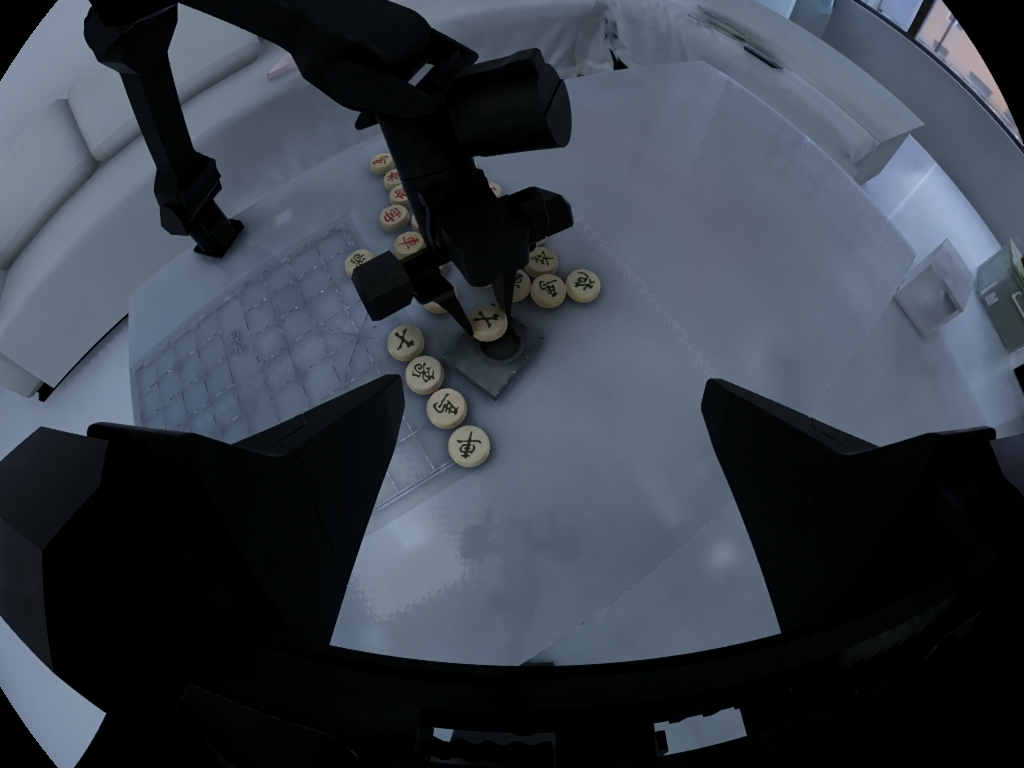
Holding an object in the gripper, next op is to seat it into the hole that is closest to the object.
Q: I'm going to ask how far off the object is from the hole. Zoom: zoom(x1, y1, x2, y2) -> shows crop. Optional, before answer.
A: zoom(440, 280, 560, 400)
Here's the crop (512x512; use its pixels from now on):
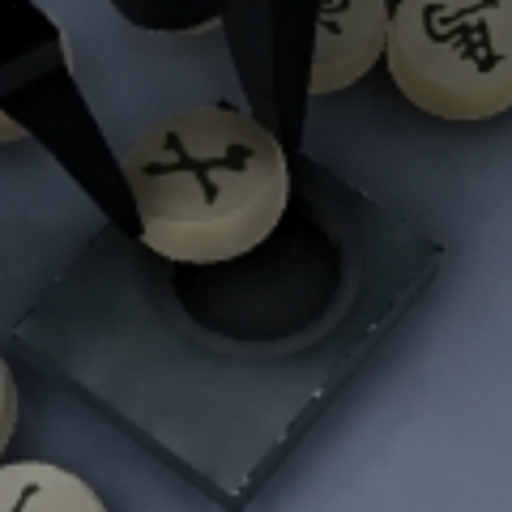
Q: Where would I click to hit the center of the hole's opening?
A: [256, 262]
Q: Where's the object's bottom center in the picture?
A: [208, 203]
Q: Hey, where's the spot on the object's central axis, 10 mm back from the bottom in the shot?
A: [201, 173]
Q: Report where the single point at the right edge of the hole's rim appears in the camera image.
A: [343, 254]
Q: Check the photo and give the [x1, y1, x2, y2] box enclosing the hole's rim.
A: [169, 186, 343, 341]
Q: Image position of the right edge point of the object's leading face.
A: [287, 191]
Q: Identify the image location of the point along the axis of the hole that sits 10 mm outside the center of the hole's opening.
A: [255, 241]
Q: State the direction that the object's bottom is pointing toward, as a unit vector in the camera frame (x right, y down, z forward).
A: [0.11, 0.53, 0.84]
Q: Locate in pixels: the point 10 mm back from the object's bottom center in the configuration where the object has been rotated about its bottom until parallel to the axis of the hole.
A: [206, 181]
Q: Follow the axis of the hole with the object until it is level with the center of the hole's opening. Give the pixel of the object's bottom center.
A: [210, 212]
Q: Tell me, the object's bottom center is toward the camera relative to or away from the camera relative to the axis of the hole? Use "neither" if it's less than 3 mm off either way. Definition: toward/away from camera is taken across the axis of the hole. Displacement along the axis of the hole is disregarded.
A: Away
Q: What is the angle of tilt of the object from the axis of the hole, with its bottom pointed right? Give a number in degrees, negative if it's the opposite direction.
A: 5.0
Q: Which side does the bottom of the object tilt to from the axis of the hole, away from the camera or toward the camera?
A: Toward
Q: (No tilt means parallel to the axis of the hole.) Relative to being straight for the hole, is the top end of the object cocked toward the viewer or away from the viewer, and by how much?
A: Away from the viewer, 12.2°
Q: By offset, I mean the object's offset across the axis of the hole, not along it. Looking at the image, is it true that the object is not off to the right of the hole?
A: Yes
